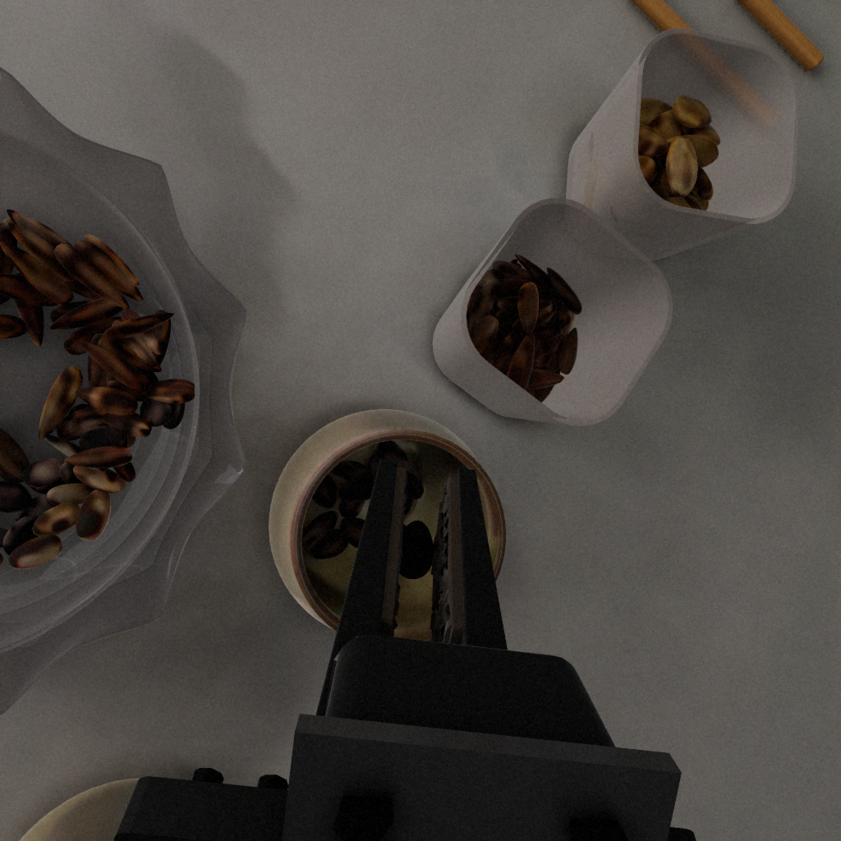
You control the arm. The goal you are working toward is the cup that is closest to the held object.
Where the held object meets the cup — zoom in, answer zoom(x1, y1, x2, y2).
zoom(90, 360, 480, 750)
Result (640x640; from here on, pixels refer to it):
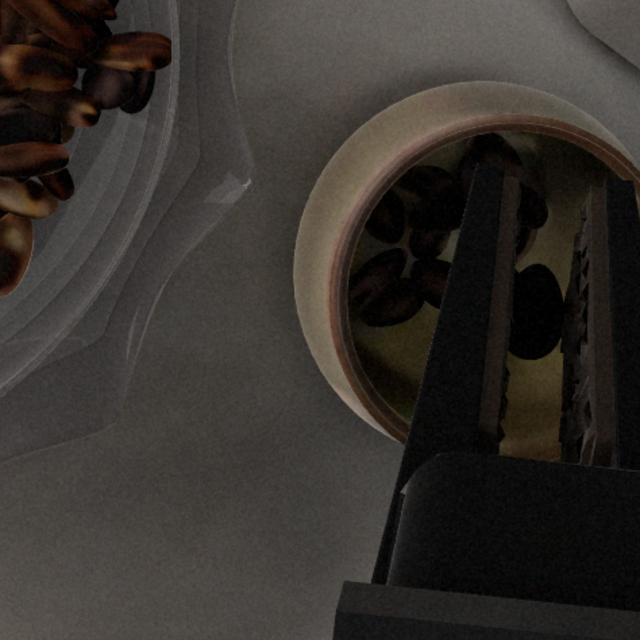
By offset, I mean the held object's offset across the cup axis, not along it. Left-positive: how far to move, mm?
-1.6 mm
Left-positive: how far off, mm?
1.6 mm
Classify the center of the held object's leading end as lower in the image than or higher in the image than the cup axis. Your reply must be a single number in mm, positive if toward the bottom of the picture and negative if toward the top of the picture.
-1.8
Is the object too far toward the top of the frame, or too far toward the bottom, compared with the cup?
Too far toward the top
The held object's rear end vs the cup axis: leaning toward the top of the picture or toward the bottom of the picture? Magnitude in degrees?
4 deg up
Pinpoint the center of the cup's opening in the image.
(513, 294)
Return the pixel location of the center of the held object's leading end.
(532, 310)
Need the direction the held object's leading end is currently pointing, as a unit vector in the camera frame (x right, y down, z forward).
[-0.12, 0.09, 0.99]
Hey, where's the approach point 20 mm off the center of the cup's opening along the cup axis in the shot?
(535, 315)
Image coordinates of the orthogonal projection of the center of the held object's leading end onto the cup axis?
(542, 321)
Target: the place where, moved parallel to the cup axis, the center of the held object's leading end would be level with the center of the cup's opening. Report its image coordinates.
(505, 284)
